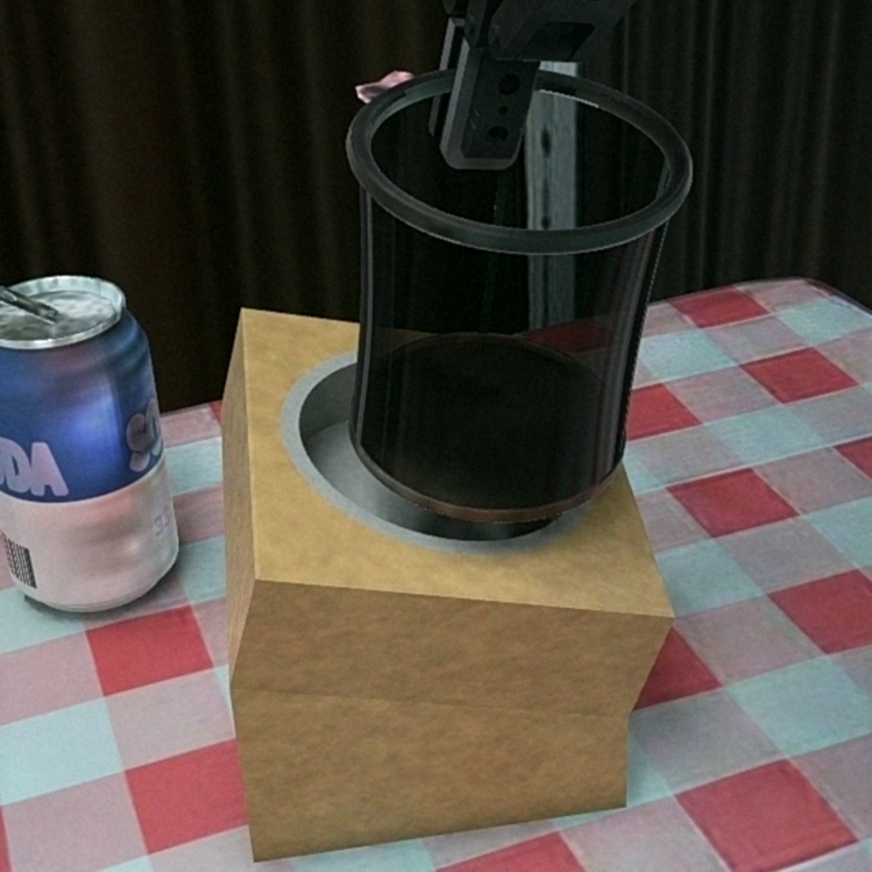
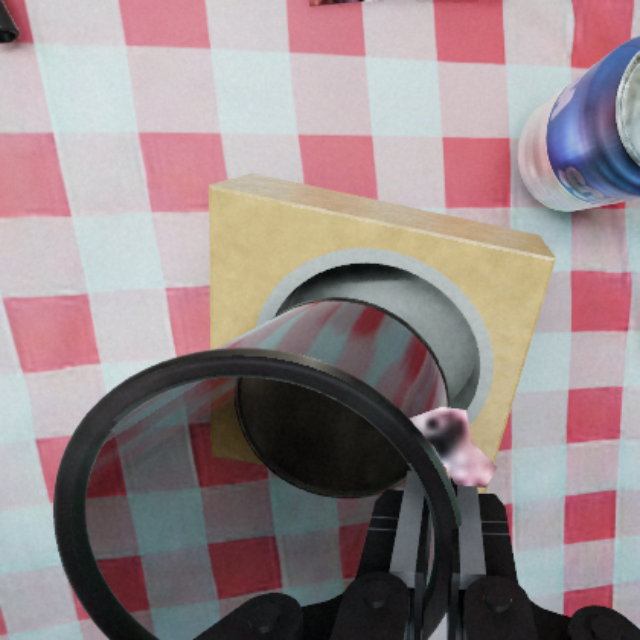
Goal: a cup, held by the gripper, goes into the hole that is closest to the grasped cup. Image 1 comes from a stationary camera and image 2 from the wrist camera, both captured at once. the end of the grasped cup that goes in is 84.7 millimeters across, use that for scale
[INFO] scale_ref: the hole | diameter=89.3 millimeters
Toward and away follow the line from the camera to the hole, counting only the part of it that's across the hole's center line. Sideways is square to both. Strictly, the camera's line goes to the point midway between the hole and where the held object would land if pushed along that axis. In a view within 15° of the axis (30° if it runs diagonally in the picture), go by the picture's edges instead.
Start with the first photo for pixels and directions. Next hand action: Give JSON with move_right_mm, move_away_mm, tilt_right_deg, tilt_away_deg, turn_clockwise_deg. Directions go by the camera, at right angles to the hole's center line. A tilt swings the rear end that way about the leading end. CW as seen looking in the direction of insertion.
{"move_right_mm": -12.3, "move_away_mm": 5.1, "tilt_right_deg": 9, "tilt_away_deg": 5, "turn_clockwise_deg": 0}
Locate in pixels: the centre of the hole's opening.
(439, 443)
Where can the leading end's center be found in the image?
(487, 426)
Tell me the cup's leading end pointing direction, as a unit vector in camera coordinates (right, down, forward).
[-0.07, 0.76, 0.65]
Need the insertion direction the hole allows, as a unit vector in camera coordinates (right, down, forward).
[-0.24, 0.77, 0.59]
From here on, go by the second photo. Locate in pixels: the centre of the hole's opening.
(374, 367)
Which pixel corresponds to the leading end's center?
(344, 401)
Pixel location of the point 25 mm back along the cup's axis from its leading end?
(329, 425)
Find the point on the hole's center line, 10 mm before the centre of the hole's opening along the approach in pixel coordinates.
(370, 378)
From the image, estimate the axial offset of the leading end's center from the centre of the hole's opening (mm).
15.2
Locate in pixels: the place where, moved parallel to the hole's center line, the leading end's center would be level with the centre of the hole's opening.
(350, 384)
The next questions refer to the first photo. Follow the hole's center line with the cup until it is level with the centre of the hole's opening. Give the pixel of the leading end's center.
(474, 464)
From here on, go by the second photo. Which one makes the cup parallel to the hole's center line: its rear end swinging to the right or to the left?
Right
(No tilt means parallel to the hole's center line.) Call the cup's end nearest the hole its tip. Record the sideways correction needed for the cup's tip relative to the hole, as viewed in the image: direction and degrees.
Left, 4°
